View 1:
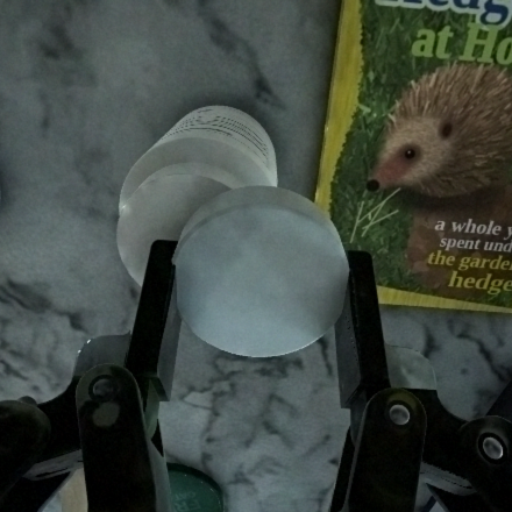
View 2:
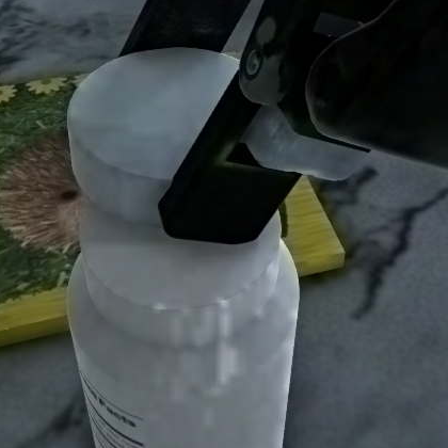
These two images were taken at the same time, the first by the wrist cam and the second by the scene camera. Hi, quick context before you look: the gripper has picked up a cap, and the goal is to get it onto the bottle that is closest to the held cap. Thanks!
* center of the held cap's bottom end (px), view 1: (260, 265)
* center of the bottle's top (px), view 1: (190, 246)
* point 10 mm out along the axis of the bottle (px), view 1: (184, 262)
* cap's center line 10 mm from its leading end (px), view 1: (260, 283)
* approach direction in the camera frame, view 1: [-0.01, -0.48, 0.87]
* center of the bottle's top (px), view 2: (181, 222)
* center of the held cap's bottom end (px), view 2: (177, 150)
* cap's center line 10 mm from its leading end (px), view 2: (178, 116)
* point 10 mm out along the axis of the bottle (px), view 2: (179, 188)
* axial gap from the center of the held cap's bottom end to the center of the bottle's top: 1 mm
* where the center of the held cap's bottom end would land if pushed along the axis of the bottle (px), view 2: (177, 155)
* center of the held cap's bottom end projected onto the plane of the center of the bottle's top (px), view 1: (260, 262)

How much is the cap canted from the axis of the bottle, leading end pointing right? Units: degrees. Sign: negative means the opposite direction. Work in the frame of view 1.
-1

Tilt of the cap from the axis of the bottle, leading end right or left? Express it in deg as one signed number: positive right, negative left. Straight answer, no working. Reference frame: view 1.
-1

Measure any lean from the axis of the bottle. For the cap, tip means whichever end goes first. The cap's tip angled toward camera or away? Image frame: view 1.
toward

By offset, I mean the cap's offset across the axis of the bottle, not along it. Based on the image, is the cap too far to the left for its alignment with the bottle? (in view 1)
No

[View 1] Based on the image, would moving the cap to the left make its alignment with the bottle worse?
No

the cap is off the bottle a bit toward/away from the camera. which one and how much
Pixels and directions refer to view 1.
away, 1 mm

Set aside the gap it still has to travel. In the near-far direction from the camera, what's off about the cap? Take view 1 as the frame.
It's too far from the camera.

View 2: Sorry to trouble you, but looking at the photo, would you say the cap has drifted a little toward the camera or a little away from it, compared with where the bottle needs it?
away

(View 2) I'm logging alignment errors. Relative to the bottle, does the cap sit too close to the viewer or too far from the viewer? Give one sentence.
It sits too far from the viewer.
